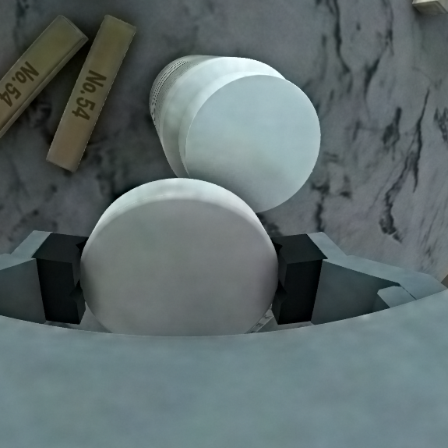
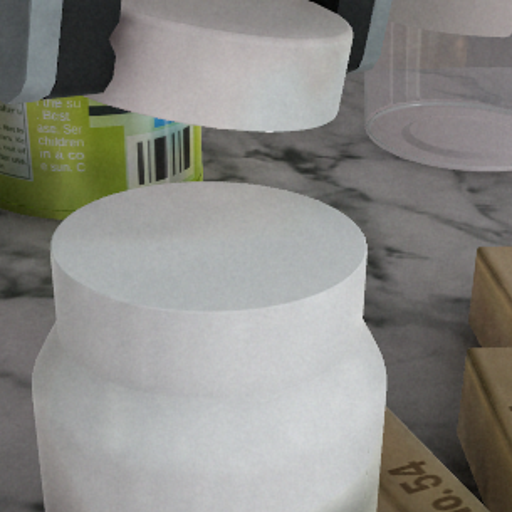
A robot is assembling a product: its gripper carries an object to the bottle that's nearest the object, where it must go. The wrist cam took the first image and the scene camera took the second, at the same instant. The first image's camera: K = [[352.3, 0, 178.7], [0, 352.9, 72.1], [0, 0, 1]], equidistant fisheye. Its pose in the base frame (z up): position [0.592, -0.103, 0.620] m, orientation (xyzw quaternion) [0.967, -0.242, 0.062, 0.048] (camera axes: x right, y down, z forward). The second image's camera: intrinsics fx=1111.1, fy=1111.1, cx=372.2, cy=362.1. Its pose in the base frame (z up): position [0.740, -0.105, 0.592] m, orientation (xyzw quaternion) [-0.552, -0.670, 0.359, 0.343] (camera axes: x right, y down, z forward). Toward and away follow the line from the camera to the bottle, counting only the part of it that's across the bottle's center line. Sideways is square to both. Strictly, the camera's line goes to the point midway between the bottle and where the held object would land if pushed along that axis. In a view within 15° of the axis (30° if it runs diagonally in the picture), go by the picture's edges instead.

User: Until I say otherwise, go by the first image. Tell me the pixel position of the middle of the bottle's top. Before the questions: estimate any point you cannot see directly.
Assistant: (257, 147)
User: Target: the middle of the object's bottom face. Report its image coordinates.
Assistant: (179, 261)
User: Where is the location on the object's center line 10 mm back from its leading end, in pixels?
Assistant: (179, 281)
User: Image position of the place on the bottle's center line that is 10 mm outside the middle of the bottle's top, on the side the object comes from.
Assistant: (271, 158)
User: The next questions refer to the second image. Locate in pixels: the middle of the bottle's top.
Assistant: (211, 238)
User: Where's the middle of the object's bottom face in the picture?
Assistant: (187, 80)
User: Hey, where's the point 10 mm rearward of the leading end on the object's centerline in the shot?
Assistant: (197, 14)
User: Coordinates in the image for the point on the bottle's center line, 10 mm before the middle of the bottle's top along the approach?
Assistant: (210, 166)
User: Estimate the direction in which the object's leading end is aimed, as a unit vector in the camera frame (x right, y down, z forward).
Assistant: [-0.21, 0.87, 0.44]
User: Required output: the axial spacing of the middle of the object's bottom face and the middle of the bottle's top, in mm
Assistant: 10
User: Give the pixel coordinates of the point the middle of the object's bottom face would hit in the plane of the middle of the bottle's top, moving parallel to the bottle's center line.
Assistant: (189, 144)
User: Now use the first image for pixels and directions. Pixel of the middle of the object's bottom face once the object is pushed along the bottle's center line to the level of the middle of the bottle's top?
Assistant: (174, 242)
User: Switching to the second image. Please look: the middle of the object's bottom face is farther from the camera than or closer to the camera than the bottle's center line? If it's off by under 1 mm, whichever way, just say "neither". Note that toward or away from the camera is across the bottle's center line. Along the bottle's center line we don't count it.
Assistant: Farther
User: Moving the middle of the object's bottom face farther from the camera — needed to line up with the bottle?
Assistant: No
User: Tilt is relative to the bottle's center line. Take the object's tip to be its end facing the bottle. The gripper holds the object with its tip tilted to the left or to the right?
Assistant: The tip is tilted to the left.
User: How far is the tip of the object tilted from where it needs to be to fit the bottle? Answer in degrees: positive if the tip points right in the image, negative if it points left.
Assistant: -9°
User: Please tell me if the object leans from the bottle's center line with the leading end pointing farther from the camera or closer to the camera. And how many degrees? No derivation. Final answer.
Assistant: 2° closer
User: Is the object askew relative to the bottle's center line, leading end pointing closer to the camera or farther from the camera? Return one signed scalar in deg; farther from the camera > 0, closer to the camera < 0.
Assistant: -2
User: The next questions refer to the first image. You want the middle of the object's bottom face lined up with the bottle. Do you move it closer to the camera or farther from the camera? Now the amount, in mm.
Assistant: 12 mm closer
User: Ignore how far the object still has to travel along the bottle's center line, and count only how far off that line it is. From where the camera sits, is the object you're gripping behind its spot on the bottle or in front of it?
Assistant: Behind
